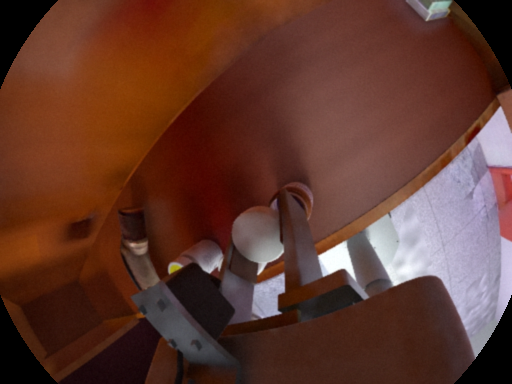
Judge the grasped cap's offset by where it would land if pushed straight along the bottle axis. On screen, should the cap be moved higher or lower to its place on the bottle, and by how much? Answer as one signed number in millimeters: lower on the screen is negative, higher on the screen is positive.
+8 mm
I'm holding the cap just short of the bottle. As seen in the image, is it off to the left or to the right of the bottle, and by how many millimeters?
To the left, 12 mm
